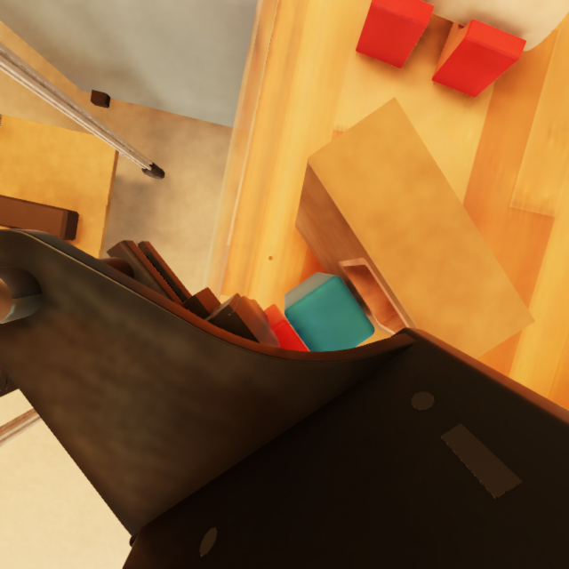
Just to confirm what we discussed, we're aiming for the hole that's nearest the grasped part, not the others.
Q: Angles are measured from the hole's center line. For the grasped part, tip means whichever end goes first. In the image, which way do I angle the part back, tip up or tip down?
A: Tip down
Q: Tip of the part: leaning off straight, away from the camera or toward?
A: Away
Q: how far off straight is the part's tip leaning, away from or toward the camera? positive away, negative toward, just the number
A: +5°
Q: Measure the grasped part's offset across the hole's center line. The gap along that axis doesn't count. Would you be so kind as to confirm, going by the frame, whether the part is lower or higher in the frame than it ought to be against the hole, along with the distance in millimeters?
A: Higher, 2.4 mm
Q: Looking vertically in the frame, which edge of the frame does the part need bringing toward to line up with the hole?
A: The bottom edge
